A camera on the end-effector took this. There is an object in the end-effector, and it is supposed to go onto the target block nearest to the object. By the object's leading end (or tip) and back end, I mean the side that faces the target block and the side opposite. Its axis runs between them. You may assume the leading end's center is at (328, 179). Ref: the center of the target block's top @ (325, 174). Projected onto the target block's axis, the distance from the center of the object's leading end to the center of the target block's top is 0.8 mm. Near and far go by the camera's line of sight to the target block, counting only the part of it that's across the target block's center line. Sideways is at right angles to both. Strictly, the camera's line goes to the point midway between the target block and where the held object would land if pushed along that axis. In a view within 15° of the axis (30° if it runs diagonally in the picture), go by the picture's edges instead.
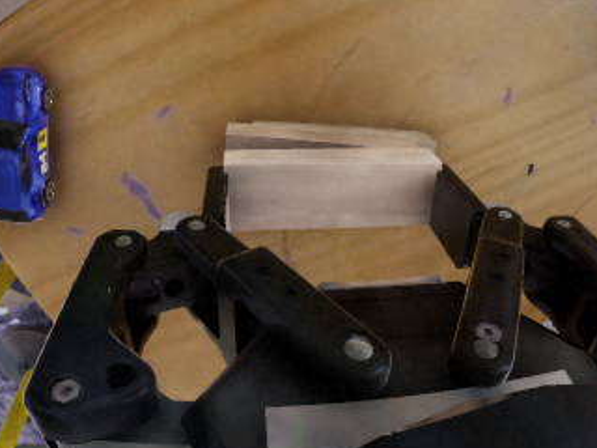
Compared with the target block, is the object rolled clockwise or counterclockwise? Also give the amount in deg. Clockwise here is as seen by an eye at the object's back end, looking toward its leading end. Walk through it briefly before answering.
Across its leading end, its midline runs from (225, 181) to (423, 178)
Matched to the target block, that would run from (225, 171) to (421, 188)
So it's rolled about 6° counterclockwise
=> Counterclockwise, 6°
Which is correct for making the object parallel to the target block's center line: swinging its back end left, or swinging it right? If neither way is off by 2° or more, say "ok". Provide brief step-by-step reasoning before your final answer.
Leading end at (328, 179)
10 mm back along its center line: (333, 191)
If it were straight, that would be at (333, 190)
The difference has a component of 0.0 px right
At about 2.87 px/mm, that's 0.0 / 2.87 = 0.0 mm
Its back end leans asin(0.0 / 10) = 0° that way
=> ok
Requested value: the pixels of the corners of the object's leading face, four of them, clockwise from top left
(224, 150), (428, 148), (419, 206), (226, 211)
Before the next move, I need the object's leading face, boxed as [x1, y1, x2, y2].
[224, 148, 428, 211]
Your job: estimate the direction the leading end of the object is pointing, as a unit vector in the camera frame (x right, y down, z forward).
[-0.03, -0.46, 0.89]
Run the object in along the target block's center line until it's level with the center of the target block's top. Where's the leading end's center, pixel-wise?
(328, 178)
